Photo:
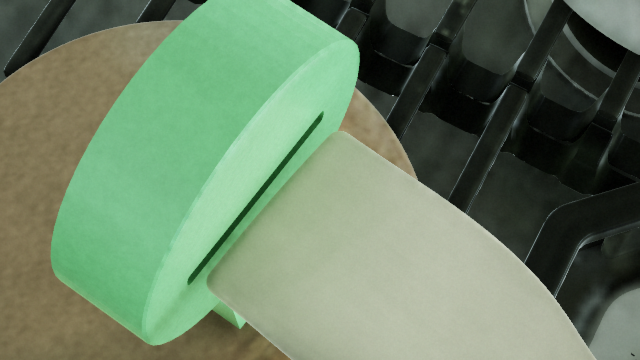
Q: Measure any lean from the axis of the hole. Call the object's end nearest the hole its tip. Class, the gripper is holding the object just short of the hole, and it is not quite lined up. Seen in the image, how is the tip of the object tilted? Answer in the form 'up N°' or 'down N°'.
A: up 3°
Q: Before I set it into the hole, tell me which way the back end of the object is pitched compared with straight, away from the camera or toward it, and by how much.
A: Toward the camera by 2°
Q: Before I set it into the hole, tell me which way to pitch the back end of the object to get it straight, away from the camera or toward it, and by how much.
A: Away from the camera by 2°
